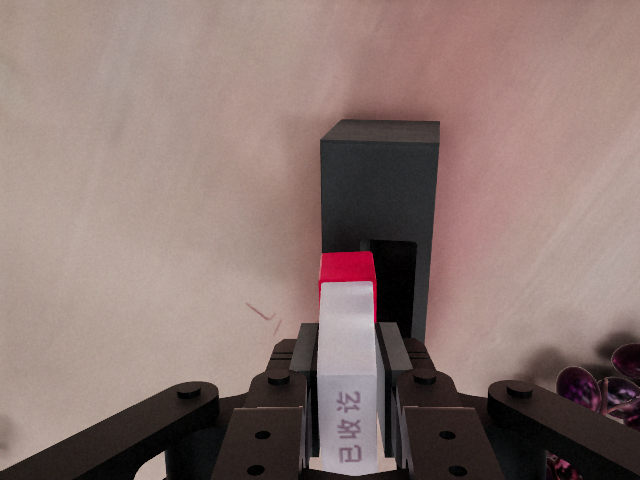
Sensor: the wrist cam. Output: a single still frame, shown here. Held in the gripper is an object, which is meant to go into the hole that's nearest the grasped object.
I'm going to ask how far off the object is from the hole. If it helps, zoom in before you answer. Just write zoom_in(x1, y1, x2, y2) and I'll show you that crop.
zoom_in(160, 160, 480, 480)
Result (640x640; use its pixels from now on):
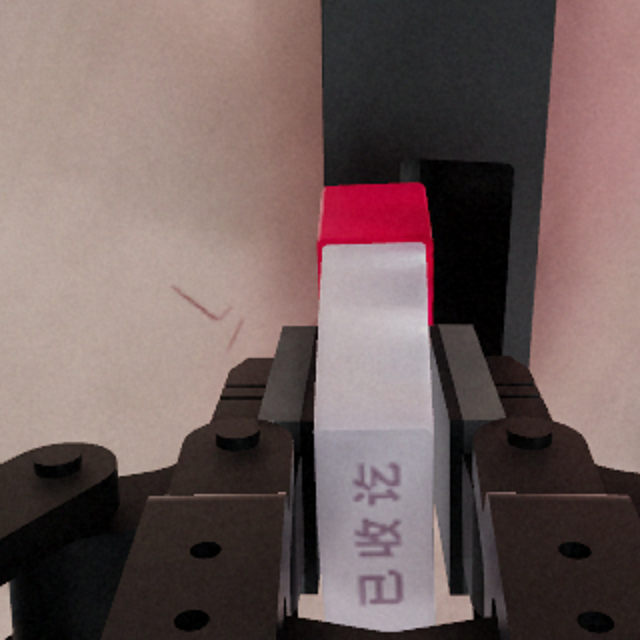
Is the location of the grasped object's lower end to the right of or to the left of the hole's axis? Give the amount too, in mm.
12.3 mm left
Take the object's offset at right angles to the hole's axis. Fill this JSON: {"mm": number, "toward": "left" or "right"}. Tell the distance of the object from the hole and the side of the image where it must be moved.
{"mm": 12.3, "toward": "right"}
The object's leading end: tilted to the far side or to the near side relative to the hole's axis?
far side
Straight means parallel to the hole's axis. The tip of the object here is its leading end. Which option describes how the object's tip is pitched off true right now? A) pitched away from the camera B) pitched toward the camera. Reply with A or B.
A
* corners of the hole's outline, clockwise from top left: x=400, y=156, x=514, y=164, x=501, y=363, x=397, y=351
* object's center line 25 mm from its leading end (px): x=376, y=361
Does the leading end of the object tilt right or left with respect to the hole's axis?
left
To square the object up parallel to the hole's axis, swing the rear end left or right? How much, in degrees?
9° left
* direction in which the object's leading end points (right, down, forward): [0.04, -0.37, 0.93]
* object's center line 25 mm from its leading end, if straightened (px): x=348, y=362
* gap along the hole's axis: 8.8 mm
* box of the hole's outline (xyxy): [397, 156, 514, 363]
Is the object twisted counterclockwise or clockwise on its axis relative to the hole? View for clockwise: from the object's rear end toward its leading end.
counterclockwise
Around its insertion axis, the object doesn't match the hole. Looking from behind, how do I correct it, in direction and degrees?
Clockwise by 2°
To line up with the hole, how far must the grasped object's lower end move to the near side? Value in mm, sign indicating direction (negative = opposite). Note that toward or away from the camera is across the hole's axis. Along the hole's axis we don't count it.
+3.1
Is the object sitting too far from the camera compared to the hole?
Yes
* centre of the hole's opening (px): x=452, y=262
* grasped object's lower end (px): x=375, y=282
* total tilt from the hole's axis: 10°
